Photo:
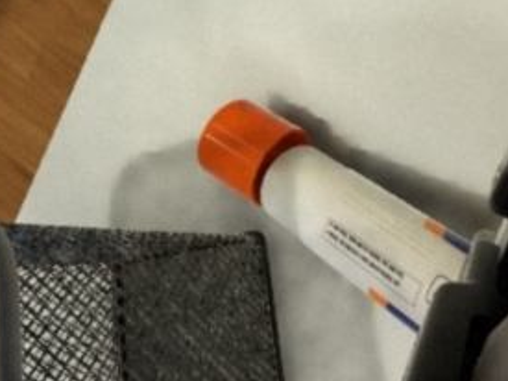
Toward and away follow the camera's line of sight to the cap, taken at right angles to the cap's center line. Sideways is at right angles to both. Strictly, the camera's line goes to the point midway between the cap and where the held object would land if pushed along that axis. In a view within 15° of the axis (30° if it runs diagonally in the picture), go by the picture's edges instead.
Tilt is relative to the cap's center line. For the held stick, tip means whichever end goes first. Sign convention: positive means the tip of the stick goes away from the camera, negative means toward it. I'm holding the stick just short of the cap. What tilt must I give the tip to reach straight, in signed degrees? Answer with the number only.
-17
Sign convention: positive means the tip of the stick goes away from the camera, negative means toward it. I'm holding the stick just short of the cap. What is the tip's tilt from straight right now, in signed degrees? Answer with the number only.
17
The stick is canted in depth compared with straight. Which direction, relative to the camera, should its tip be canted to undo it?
Toward the camera
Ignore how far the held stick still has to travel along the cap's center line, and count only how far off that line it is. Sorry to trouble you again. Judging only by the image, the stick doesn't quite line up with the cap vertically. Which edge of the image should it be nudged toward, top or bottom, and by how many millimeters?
Top, 2 mm
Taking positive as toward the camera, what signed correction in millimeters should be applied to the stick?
+2 mm
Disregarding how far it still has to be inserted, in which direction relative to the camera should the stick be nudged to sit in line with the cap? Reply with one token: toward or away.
toward
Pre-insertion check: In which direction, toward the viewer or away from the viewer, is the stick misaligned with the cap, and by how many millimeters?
Away from the viewer, 2 mm
